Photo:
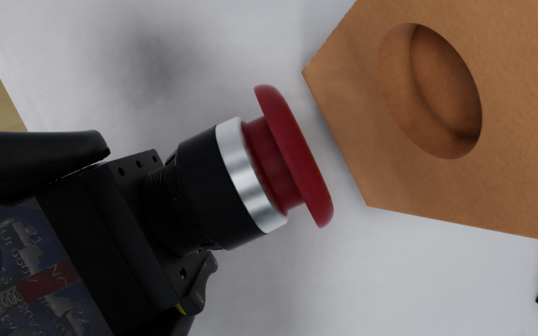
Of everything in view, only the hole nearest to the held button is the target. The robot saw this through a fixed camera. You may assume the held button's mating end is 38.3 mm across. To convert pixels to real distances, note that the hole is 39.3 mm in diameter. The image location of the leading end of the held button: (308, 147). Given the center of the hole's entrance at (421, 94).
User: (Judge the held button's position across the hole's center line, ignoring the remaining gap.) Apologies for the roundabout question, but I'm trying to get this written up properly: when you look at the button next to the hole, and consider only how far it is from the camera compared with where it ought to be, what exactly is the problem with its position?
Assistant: It's too far from the camera
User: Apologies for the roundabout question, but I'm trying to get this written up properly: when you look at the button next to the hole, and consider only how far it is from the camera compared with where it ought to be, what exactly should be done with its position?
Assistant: Move it closer to the camera
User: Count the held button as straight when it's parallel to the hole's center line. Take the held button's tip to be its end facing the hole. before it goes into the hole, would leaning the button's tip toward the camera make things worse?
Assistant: yes
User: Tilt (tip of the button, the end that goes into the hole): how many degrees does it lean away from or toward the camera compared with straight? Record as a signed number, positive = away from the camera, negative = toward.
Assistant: -13°
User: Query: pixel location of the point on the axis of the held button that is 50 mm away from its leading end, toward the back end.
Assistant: (116, 238)
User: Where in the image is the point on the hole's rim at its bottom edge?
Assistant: (454, 159)
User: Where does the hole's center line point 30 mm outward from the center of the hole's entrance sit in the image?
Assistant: (328, 142)
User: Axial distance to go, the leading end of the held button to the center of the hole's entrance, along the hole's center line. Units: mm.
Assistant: 34.2 mm
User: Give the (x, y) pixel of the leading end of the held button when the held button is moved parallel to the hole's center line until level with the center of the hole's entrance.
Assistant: (412, 94)
